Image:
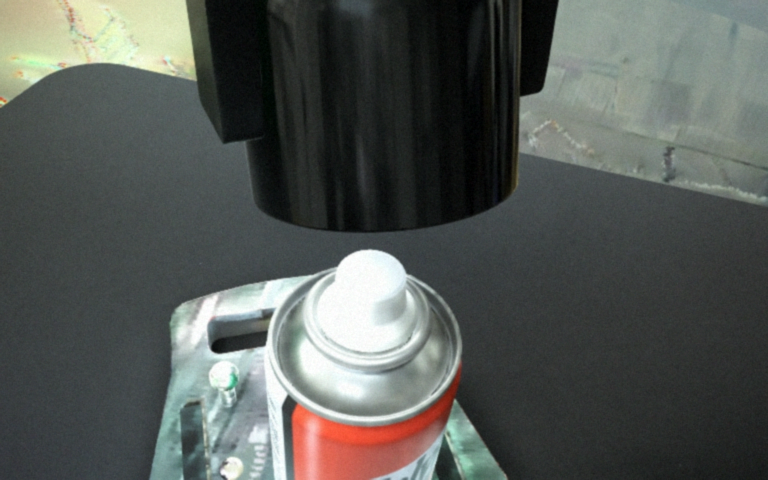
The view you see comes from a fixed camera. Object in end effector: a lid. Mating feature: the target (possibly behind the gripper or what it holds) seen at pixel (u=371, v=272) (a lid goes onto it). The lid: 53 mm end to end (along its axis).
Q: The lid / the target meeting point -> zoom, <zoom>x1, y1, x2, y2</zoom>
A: <zoom>220, 0, 670, 450</zoom>
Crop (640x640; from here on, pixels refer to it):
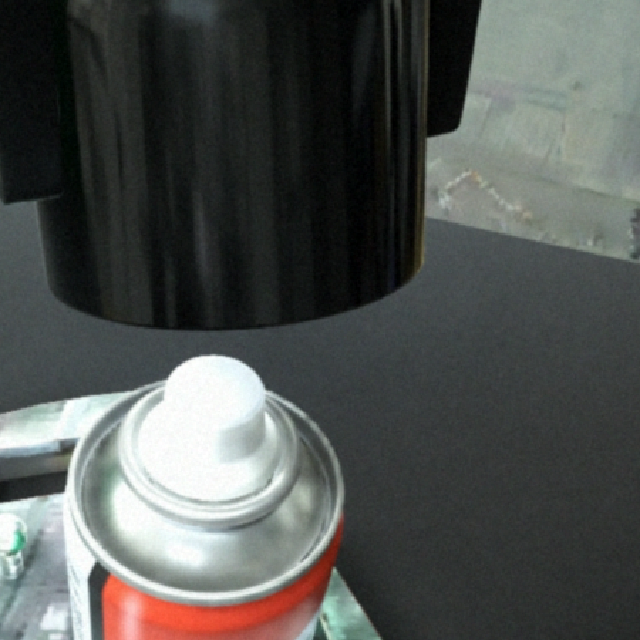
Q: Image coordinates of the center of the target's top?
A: [216, 387]
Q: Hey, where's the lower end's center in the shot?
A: [233, 257]
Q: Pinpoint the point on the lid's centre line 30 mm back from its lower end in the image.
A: [220, 34]
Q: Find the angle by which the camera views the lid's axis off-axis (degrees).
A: 71°
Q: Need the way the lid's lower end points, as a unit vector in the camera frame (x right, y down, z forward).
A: [0.06, 0.91, 0.41]
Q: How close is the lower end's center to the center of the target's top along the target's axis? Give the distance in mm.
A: 27 mm
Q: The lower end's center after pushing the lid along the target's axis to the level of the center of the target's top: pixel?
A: [220, 389]
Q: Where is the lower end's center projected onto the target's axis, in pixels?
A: [229, 255]
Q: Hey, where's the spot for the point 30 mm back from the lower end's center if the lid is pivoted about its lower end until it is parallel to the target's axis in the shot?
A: [254, 57]
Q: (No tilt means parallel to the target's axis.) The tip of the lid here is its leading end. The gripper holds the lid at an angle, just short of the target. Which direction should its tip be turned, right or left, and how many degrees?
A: Left, 9 degrees
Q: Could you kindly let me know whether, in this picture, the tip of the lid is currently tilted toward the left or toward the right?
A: The tip is tilted toward the right.
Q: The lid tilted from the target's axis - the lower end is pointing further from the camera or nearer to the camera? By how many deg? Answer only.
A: Nearer, 19°
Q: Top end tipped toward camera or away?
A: away
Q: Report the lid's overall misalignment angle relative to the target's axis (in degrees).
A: 21°
